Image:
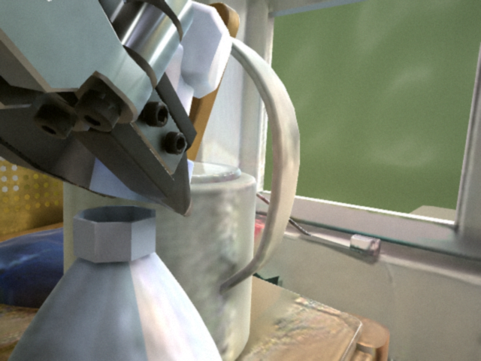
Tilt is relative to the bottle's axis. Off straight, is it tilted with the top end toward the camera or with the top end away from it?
Top away
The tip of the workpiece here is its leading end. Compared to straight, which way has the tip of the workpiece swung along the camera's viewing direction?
Toward the camera
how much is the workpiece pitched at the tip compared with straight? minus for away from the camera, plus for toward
+6°
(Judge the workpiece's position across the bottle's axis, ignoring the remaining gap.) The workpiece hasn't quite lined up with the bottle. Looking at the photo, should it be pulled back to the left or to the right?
It should be pulled back to the left.
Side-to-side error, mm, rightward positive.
7.1 mm
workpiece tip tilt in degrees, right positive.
-11
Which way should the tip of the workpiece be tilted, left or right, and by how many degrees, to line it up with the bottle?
Right, 11 degrees
